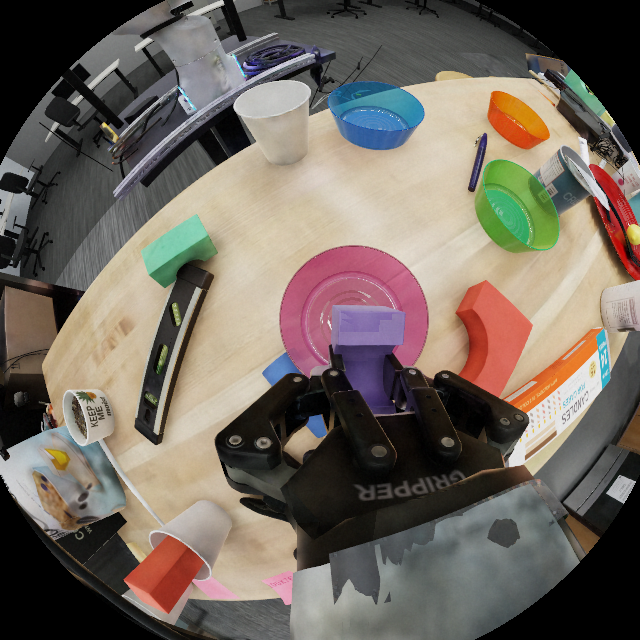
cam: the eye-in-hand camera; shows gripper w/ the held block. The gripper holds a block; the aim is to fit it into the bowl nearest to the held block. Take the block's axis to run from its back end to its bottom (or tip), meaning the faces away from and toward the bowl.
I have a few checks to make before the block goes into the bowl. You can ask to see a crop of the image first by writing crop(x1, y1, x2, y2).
crop(150, 210, 520, 580)
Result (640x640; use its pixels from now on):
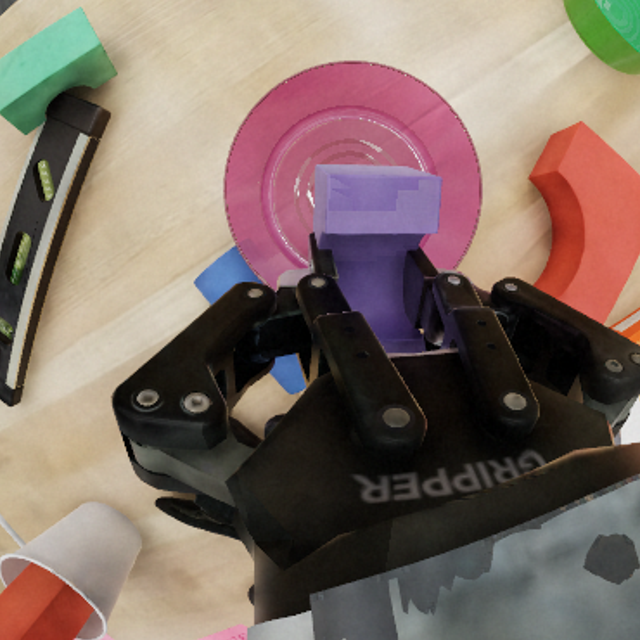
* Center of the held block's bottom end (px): x=357, y=256
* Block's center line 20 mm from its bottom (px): x=367, y=272
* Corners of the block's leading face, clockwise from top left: x=315, y=163, x=406, y=166, x=392, y=336, x=308, y=338
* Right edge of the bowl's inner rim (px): x=480, y=185
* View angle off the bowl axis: 6.8°
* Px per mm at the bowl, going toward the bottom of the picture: 2.2
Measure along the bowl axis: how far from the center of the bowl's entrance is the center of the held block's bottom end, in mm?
Can't tell exactly from nearly end-on: roughly 0 to 20 mm. A side view would settle it.
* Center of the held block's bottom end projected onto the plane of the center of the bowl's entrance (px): x=355, y=254
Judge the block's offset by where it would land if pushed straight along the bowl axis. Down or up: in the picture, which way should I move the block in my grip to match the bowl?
up
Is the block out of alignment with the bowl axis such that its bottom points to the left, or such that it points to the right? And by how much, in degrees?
7.5° left
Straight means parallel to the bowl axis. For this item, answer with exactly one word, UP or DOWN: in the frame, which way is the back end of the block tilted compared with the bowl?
DOWN
